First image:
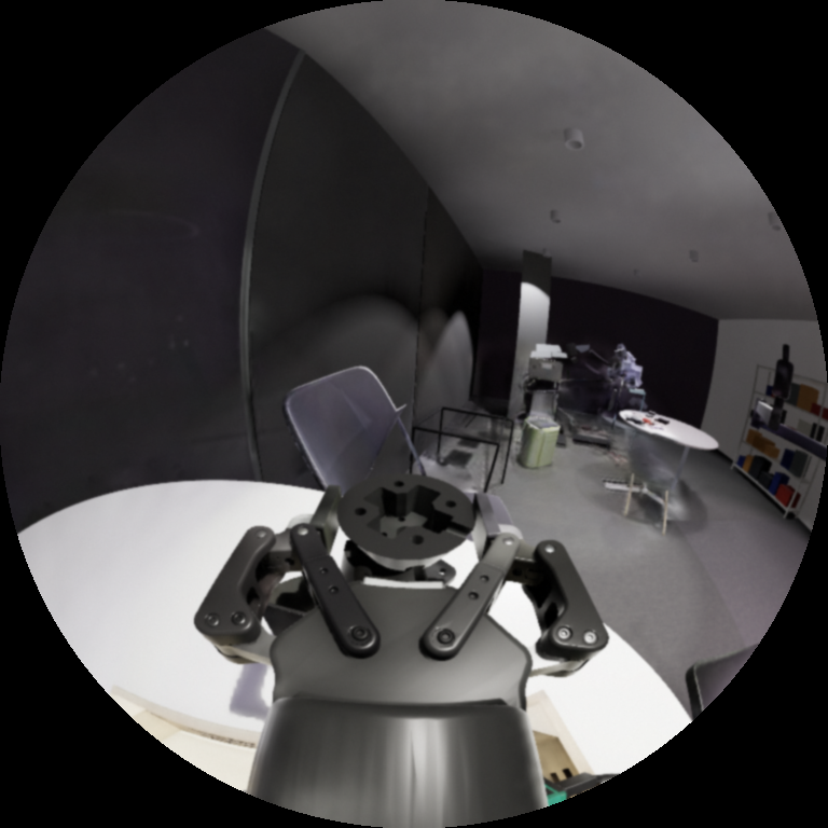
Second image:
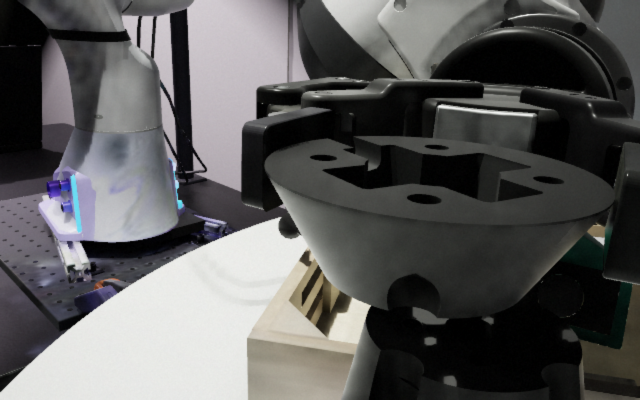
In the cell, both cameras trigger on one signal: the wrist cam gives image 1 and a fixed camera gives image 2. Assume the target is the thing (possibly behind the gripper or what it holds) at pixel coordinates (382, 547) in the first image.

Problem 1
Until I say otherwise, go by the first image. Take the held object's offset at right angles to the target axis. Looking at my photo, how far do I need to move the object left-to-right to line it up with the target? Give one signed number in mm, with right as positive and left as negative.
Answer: -13.2 mm
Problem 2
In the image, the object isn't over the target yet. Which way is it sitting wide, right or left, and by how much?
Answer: Right, 13.2 mm
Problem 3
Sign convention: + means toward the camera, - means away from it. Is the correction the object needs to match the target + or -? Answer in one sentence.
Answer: The correction is -.
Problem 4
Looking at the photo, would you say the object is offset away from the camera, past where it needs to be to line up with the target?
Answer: No
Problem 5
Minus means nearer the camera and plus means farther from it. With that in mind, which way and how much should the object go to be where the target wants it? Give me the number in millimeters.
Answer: +3.6 mm
